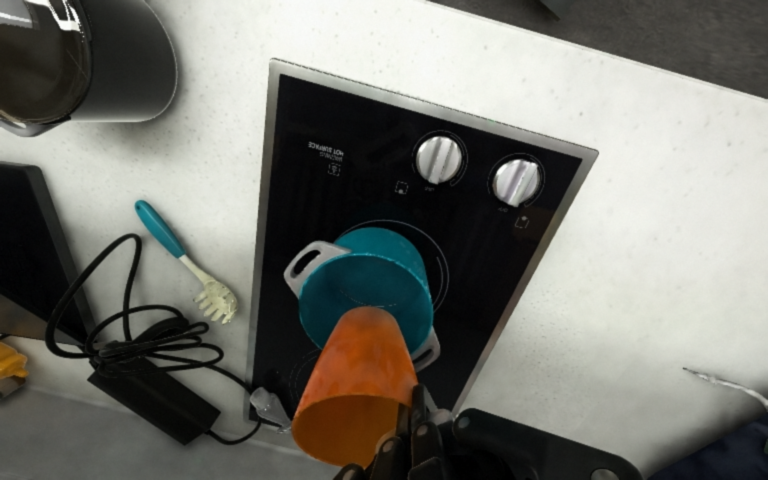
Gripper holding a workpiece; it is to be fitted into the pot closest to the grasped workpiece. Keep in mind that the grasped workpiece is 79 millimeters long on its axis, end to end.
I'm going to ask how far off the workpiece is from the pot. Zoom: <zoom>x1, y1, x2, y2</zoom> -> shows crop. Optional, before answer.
<zoom>250, 160, 530, 440</zoom>
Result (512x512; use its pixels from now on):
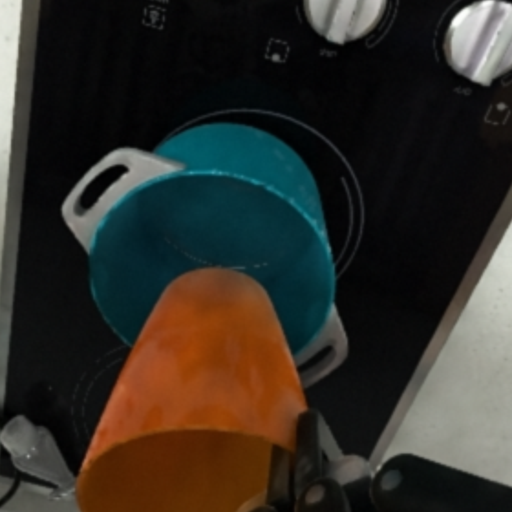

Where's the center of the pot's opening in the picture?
[209, 283]

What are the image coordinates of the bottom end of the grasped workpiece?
[215, 308]

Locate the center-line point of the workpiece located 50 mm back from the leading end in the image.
[208, 414]

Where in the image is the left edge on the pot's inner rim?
[91, 258]

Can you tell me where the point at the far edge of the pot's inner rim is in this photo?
[191, 372]

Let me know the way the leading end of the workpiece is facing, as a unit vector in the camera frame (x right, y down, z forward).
[0.00, -0.47, 0.88]

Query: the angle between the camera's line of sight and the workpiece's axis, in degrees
46.8°

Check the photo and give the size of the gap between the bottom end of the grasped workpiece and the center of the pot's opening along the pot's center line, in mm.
5.7 mm

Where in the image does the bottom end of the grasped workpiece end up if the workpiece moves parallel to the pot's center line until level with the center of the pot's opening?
[217, 300]

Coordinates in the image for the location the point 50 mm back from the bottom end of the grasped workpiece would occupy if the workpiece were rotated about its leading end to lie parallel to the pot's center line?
[196, 403]

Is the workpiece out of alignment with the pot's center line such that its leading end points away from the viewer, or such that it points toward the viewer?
Toward

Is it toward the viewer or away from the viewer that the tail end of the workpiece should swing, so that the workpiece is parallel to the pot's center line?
Toward

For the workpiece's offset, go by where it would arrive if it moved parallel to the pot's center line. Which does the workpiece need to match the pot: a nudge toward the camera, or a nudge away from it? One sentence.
It needs a nudge toward the camera.

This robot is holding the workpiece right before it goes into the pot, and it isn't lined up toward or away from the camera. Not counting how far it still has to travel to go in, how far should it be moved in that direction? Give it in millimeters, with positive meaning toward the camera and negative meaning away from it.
+8.3 mm

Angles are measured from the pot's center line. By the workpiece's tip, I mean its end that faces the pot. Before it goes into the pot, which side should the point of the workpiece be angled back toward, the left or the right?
It should be angled back toward the right.

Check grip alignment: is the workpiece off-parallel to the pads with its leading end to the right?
Yes
